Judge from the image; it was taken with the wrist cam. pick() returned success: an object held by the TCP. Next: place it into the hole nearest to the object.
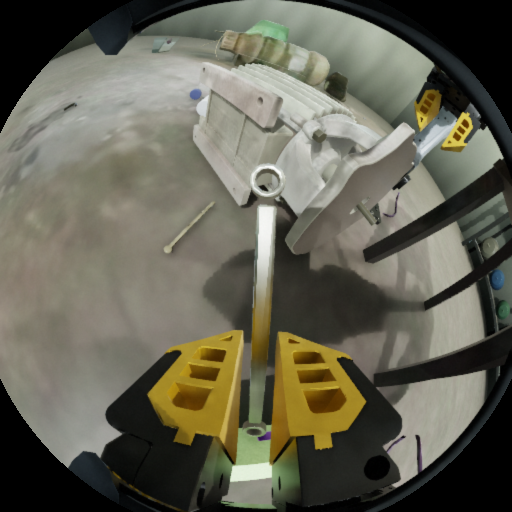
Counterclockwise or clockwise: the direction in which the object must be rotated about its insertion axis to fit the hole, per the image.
counterclockwise

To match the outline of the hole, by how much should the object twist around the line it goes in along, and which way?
Anticlockwise, 12°.

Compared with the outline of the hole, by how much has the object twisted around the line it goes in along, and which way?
Clockwise, 12°.

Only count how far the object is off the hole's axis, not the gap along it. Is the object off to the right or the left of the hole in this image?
The left

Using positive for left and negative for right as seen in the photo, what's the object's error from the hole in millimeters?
+11.0 mm

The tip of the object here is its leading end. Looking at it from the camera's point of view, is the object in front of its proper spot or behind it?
front

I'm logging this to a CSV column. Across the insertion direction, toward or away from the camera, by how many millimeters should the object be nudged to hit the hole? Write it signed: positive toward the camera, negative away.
-6.3

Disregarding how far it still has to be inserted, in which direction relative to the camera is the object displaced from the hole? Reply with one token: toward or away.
toward
